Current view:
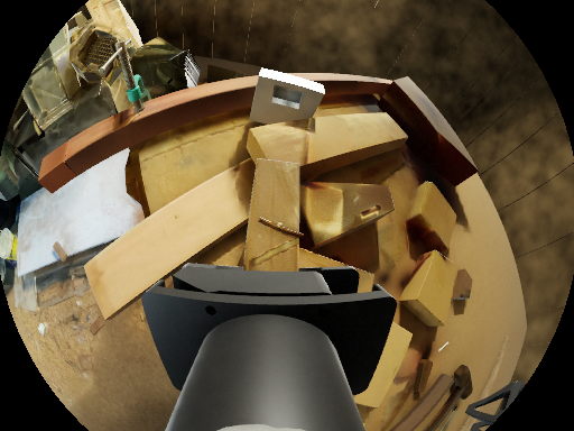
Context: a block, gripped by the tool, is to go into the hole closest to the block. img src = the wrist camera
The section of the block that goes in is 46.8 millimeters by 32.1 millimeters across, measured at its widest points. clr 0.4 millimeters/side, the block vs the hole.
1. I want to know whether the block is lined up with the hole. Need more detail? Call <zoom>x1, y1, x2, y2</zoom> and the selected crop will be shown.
<zoom>90, 0, 420, 330</zoom>
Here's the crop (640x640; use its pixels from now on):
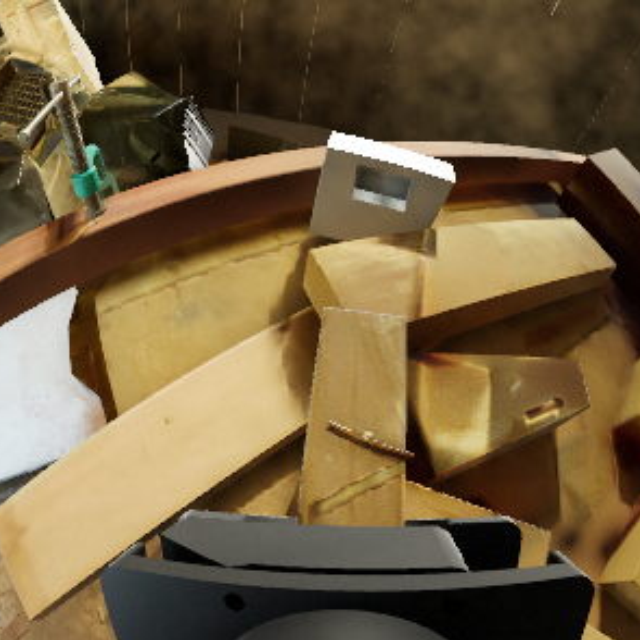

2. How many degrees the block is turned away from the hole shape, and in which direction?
8° counterclockwise

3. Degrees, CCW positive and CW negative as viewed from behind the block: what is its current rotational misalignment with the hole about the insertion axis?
8°

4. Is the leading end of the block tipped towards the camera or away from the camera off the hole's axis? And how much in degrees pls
2 degrees away
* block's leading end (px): [365, 329]
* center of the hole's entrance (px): [382, 188]
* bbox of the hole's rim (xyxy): [352, 164, 413, 211]
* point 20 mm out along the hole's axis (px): [380, 202]
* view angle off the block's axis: 52 degrees
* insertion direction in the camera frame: [0.07, -0.91, 0.40]
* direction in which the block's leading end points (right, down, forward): [0.06, -0.90, 0.43]
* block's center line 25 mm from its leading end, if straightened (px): [361, 368]
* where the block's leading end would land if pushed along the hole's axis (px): [382, 188]
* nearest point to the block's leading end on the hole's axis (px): [365, 329]
